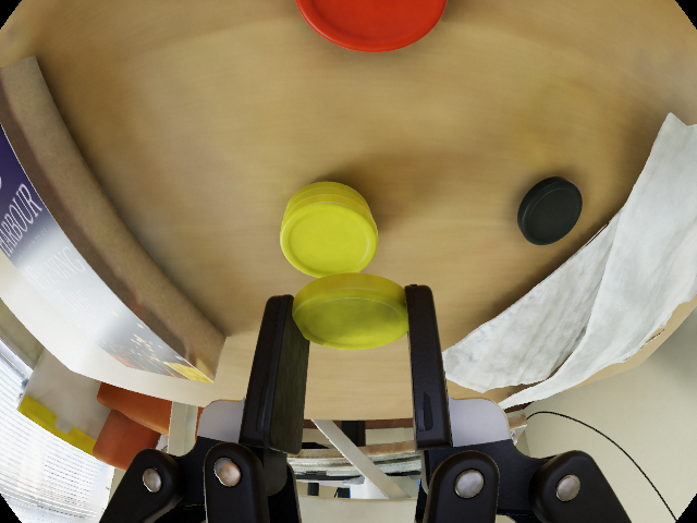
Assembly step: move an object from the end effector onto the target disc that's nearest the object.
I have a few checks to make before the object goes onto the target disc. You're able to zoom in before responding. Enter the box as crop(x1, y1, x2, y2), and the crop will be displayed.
crop(240, 130, 500, 390)
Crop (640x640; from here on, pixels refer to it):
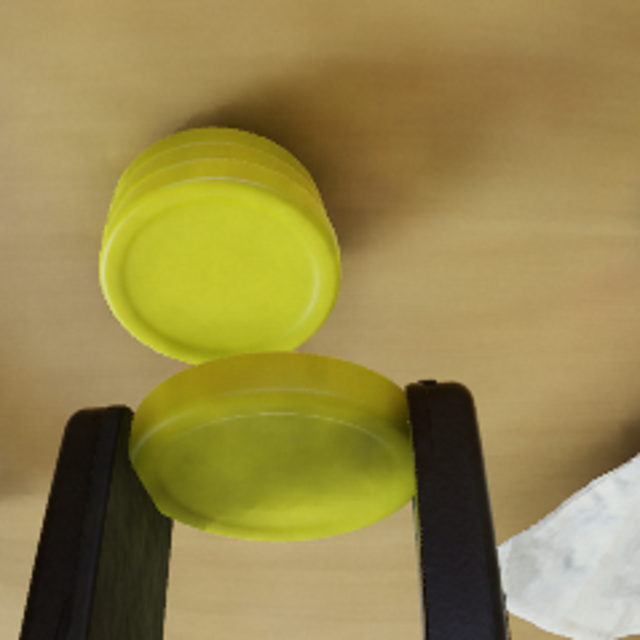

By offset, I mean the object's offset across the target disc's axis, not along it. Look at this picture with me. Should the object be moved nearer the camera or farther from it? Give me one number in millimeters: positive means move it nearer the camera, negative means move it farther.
+2.3 mm

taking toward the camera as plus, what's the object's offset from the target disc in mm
-2.3 mm

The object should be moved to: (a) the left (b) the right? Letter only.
a

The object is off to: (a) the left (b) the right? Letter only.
b

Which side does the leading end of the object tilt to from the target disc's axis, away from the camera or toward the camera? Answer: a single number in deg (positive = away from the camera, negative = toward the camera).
-7

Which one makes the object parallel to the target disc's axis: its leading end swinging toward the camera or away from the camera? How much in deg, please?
Away, 7 degrees

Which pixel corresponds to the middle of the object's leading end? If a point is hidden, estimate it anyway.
[278, 438]

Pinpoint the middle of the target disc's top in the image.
[219, 285]

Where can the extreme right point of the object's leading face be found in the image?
[420, 441]

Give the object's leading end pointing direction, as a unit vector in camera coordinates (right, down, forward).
[0.01, -0.75, 0.66]

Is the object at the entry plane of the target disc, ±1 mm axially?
No

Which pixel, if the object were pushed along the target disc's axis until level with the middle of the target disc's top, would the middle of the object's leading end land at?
[276, 301]

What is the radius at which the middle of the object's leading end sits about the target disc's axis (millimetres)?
7.9 mm
